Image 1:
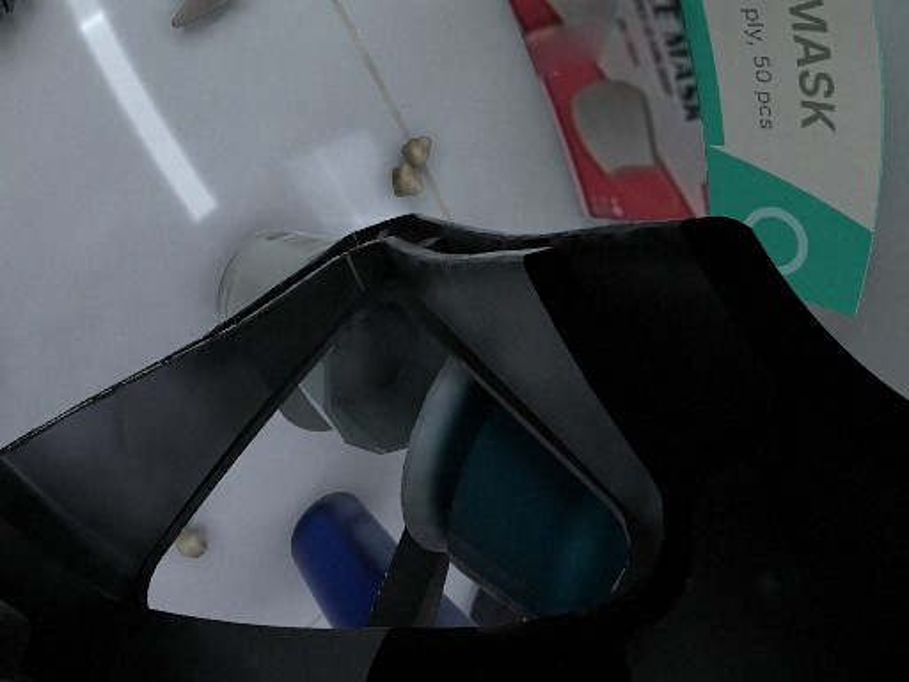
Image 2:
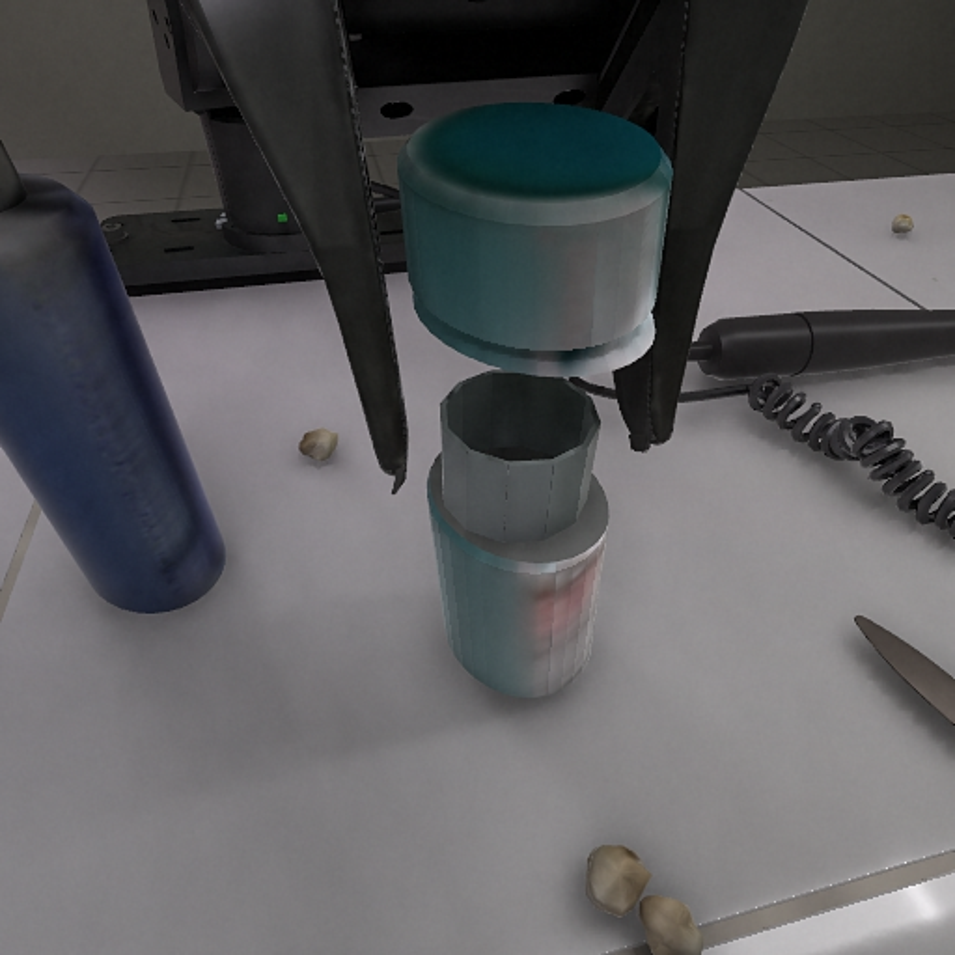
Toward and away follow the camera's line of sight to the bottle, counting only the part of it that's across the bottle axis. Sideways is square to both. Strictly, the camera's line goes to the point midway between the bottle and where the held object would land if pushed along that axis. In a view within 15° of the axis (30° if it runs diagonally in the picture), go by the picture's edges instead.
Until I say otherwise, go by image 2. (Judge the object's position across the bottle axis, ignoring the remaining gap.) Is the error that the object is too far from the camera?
No

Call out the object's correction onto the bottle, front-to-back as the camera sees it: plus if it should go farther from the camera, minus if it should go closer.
+3 mm

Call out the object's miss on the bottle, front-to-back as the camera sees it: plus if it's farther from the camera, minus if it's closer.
-3 mm
